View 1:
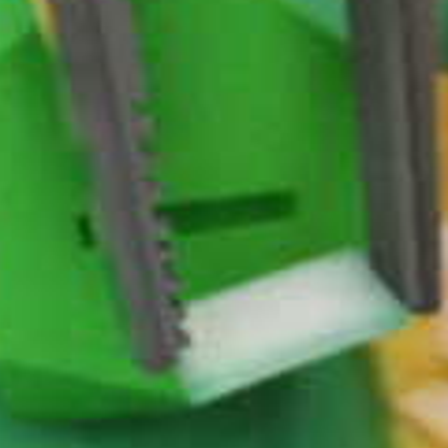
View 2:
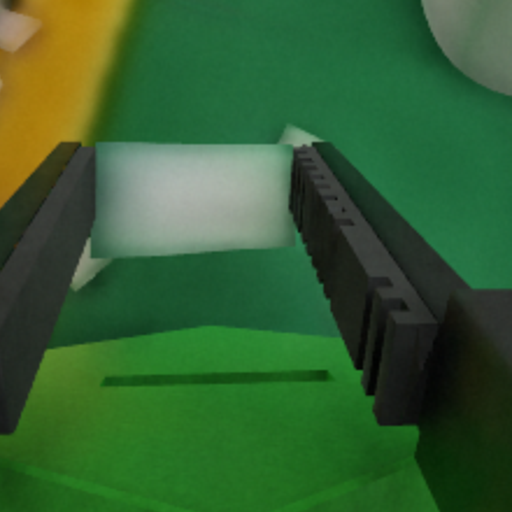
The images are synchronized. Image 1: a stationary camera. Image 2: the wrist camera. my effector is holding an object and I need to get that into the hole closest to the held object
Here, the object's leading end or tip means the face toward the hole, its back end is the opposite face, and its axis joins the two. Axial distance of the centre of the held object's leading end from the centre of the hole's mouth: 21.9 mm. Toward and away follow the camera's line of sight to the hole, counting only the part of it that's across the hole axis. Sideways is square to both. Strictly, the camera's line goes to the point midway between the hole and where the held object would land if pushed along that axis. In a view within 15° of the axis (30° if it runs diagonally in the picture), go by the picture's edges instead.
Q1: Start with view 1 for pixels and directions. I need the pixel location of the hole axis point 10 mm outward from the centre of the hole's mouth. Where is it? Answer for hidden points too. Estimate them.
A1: (212, 243)

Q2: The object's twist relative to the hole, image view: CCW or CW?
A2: CCW

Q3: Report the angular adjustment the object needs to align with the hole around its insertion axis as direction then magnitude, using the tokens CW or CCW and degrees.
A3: CW 9.4

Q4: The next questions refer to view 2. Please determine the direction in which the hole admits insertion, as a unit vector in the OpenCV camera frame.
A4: [0.01, 1.00, -0.03]

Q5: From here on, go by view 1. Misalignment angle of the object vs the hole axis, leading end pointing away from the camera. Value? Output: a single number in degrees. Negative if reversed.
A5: -1.4

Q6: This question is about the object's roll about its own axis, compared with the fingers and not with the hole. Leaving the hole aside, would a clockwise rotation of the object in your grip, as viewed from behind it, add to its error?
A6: No

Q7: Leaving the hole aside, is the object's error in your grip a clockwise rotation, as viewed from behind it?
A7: No

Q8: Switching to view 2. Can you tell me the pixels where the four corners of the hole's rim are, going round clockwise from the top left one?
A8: (104, 376), (327, 369), (336, 380), (98, 387)

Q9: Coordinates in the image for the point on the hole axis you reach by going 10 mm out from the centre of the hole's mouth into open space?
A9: (217, 322)

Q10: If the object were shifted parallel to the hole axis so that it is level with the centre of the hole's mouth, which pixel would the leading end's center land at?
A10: (197, 375)

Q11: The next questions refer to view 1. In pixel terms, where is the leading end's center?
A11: (258, 284)

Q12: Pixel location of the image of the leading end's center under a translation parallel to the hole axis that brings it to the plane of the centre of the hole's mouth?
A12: (214, 224)

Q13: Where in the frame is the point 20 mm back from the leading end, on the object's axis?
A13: (307, 353)

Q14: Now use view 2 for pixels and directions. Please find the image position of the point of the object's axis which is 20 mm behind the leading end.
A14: (193, 147)

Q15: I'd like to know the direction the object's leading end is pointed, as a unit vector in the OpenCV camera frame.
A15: [0.02, 1.00, -0.06]

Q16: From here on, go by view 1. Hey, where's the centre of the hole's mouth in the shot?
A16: (194, 217)

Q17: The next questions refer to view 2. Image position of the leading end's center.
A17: (195, 255)

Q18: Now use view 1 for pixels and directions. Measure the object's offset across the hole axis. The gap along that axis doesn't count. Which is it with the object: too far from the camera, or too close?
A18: Too far from the camera, 4 mm.

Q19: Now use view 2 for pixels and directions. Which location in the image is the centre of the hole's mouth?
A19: (217, 378)

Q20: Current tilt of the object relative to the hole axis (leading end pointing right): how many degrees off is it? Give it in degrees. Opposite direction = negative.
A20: 0.3
